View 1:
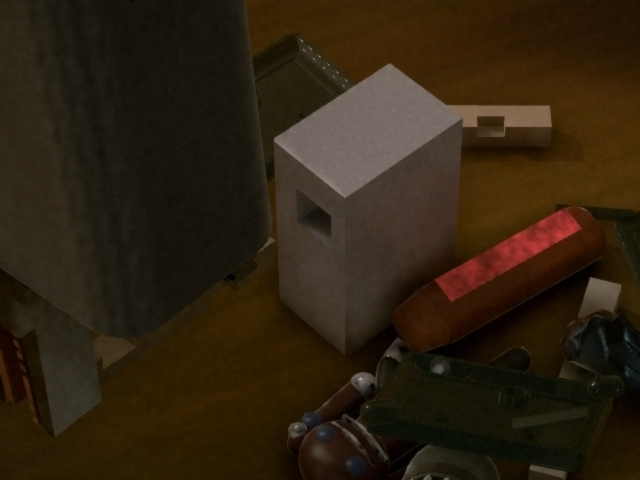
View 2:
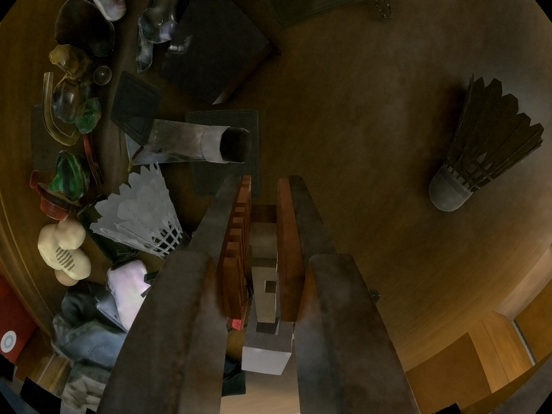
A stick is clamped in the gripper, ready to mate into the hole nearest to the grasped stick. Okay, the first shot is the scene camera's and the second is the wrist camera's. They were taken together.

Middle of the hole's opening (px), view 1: (313, 218)
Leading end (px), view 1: (261, 244)
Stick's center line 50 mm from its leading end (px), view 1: (125, 336)
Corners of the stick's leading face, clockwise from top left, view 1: (249, 223), (275, 240), (273, 265), (248, 249)
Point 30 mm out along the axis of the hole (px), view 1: (229, 276)
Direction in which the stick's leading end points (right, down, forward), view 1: [0.66, -0.46, 0.60]
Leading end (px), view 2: (266, 315)
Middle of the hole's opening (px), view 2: (267, 324)
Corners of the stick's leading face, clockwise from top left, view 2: (259, 307), (275, 309), (274, 323), (257, 321)
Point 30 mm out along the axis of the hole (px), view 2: (273, 296)
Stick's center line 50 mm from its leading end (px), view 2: (264, 259)
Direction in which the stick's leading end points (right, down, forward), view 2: [-0.02, 0.79, 0.61]
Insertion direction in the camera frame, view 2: [-0.13, 0.86, 0.49]
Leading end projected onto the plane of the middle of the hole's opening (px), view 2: (263, 332)
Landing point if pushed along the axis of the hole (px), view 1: (318, 206)
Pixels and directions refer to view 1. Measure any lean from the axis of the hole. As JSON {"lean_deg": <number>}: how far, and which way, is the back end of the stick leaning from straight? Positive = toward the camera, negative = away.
{"lean_deg": 11}
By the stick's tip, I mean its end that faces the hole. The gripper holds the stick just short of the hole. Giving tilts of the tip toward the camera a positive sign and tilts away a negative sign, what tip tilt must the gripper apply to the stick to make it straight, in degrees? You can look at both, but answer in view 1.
+11°
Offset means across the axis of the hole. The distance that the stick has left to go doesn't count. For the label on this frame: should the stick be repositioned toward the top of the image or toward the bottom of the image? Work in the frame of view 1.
Bottom
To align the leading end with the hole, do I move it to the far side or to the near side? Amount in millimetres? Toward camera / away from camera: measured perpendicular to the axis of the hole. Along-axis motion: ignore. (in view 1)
Far side, 6.5 mm
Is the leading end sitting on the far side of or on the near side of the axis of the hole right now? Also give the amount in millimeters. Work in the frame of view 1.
Near side, 6.5 mm
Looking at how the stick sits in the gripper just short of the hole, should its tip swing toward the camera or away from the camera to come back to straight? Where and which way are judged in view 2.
Its tip should swing 9° toward the camera.
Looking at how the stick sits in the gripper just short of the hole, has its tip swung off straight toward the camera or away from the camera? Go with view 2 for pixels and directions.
Its tip has swung 9° away from the camera.
